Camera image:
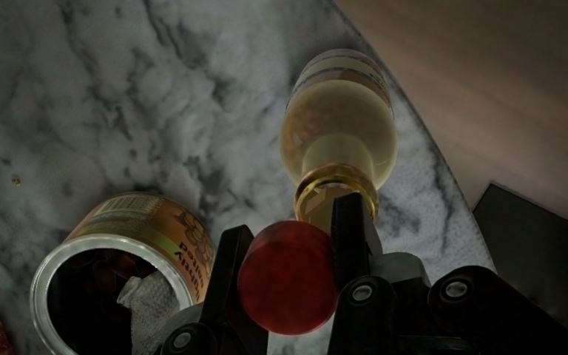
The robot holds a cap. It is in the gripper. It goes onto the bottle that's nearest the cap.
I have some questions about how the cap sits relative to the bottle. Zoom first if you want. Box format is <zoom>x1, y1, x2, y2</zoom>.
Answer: <zoom>160, 90, 390, 320</zoom>
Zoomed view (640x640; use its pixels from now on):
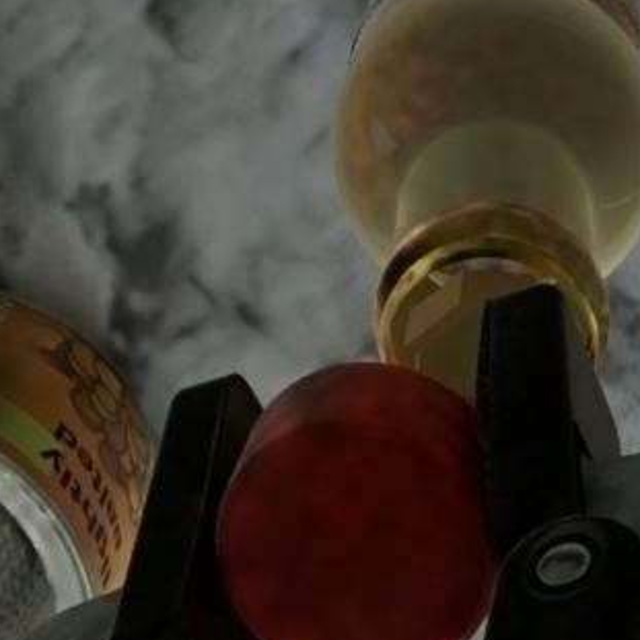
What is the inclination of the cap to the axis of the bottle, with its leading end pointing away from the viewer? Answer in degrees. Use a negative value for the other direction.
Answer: 1
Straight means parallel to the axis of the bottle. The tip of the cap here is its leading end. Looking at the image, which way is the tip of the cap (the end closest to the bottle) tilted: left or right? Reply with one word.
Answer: right
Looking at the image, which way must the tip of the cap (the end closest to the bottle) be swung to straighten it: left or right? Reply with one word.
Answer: left
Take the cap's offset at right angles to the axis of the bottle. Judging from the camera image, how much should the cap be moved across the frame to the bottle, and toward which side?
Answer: 9.9 mm toward the right
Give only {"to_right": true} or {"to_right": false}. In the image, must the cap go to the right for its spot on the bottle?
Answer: {"to_right": true}
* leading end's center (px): (374, 487)
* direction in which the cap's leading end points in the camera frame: [0.12, -0.31, 0.94]
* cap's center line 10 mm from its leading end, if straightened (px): (365, 540)
